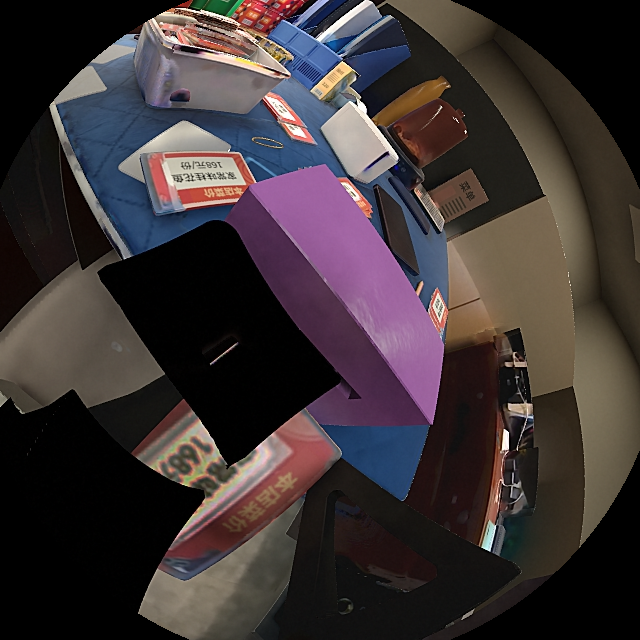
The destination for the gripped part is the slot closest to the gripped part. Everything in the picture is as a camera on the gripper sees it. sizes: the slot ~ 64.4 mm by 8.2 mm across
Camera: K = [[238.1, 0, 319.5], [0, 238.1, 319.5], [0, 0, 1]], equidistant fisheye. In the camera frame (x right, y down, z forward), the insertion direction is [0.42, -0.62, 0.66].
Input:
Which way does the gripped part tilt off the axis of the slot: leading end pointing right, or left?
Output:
Right

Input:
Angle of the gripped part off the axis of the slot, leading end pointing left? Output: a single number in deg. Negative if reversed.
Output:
-16

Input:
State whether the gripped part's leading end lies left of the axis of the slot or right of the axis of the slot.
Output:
Right

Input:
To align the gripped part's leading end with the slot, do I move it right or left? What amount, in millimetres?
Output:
Left, 7.2 mm

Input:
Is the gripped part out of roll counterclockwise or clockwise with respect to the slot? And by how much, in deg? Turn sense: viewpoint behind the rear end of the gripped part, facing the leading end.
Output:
Clockwise, 2°

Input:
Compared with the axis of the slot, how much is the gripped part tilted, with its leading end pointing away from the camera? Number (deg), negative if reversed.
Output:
-12

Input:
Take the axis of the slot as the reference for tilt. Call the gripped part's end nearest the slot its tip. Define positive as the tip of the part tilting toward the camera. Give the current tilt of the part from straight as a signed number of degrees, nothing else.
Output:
12

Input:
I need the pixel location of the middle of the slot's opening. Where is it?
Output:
(310, 350)

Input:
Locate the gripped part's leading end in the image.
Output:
(301, 403)

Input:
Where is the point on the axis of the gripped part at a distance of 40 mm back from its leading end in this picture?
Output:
(215, 479)

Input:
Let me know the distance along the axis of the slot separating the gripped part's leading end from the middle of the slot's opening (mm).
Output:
21.4 mm

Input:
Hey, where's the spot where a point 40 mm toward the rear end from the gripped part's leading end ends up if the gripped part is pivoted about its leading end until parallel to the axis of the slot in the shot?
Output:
(239, 504)

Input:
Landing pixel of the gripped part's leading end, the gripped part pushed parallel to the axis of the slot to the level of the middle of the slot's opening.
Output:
(326, 359)
